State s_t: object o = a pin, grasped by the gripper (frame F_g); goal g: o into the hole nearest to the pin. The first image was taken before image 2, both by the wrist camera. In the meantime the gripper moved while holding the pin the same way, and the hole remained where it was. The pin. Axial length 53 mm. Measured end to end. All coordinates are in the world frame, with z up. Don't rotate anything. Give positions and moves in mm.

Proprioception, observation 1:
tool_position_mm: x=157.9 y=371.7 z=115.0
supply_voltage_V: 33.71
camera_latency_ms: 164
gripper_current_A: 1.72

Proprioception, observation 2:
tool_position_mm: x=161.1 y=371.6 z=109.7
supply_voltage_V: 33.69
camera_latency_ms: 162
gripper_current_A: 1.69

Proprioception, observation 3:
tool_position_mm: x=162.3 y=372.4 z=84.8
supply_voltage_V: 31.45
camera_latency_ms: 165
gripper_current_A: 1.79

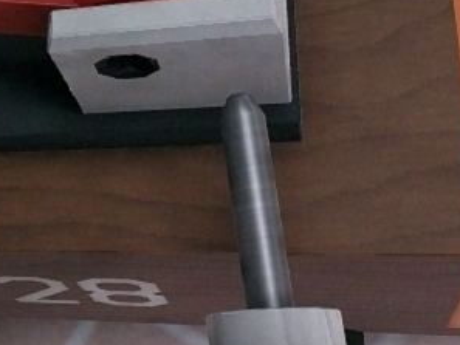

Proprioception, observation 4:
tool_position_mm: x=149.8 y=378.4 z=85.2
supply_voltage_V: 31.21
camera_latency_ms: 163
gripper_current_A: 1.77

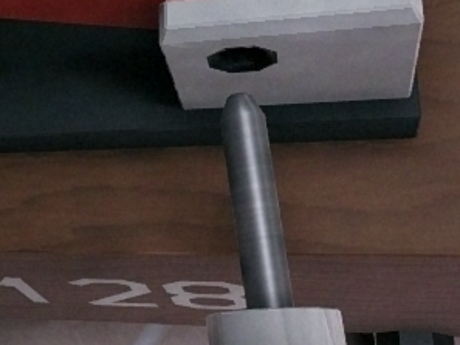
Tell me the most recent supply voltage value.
31.21 V

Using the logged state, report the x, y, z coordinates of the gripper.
x=149.8 y=378.4 z=85.2

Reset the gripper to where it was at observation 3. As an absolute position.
x=162.3 y=372.4 z=84.8
